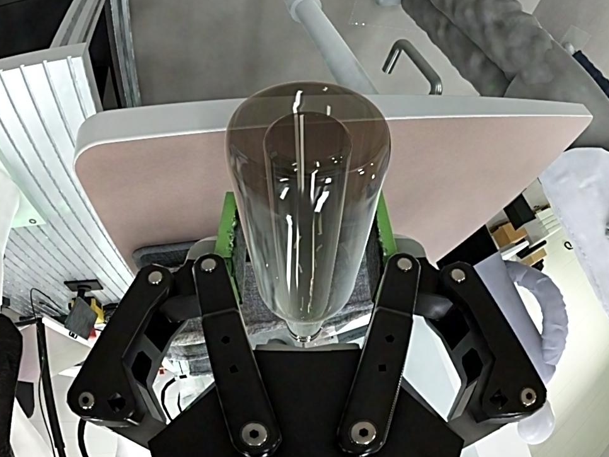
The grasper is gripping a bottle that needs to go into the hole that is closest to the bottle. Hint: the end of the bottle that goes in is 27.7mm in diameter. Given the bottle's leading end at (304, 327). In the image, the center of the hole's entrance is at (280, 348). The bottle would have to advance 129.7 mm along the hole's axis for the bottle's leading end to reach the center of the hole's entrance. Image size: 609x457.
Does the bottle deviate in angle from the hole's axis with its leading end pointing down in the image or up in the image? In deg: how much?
Down, 6.2°
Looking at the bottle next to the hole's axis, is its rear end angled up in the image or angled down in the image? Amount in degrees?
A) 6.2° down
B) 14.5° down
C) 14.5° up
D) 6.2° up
D
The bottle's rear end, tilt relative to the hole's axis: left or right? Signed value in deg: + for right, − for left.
-13.3
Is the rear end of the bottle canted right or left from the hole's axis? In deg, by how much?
Left, 13.3°
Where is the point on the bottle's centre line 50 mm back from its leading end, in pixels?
(304, 305)
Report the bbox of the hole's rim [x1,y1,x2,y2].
[265, 334, 295, 362]
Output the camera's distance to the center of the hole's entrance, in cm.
39.4 cm
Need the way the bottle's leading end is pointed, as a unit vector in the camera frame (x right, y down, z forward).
[0.00, 0.70, 0.72]
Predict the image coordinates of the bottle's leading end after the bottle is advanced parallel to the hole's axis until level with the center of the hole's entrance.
(277, 348)
